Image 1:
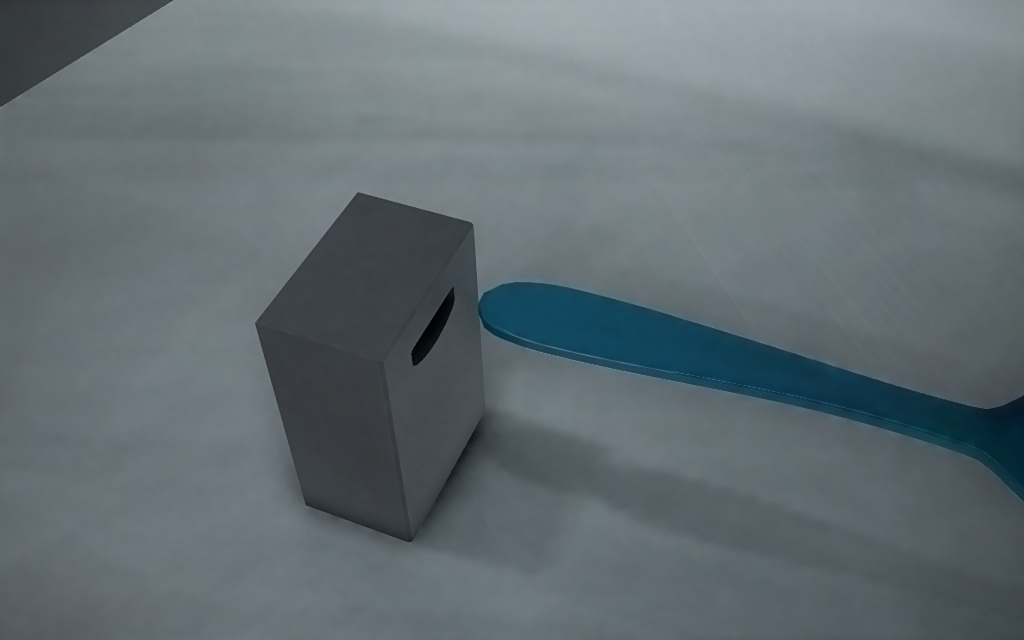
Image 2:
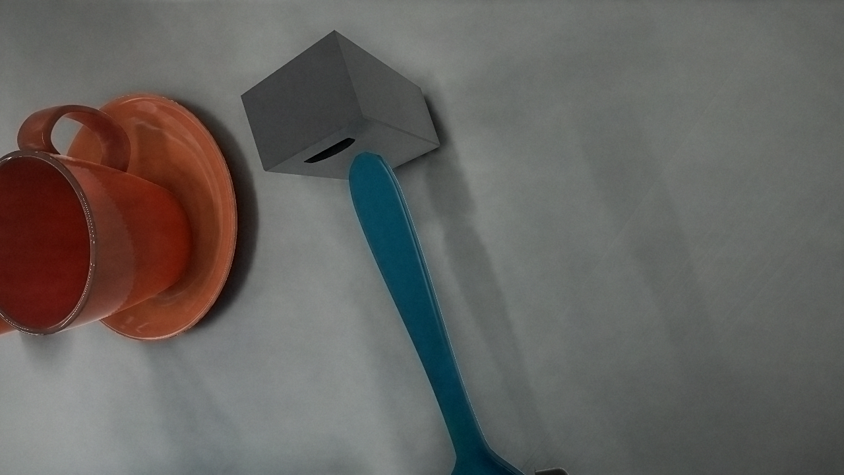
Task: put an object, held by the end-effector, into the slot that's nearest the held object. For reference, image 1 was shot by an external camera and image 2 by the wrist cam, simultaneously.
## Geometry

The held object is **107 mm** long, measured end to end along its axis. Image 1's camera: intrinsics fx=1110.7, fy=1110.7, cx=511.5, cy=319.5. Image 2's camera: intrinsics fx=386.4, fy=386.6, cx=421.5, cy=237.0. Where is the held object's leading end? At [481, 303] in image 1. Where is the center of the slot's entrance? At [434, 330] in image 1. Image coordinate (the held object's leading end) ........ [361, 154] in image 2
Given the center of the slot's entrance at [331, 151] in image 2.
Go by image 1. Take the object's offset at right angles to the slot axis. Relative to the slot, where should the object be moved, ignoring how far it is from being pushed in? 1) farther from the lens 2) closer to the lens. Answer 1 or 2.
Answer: 2
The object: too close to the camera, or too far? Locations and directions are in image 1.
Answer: Too far
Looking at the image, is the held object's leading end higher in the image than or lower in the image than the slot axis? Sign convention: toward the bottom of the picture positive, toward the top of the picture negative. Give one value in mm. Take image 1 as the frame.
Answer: -5.9
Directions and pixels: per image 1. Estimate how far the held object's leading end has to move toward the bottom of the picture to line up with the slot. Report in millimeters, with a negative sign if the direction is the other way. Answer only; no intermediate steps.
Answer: 5.9
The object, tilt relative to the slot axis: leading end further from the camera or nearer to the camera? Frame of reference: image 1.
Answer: Nearer
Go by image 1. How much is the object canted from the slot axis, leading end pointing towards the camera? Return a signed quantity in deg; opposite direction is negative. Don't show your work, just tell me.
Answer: 4
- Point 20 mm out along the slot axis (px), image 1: [560, 368]
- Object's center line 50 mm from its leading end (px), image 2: [441, 353]
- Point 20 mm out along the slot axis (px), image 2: [356, 228]
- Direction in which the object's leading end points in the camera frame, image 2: [-0.37, -0.93, 0.04]
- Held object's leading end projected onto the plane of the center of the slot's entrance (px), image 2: [356, 138]
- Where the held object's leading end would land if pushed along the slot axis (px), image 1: [456, 295]
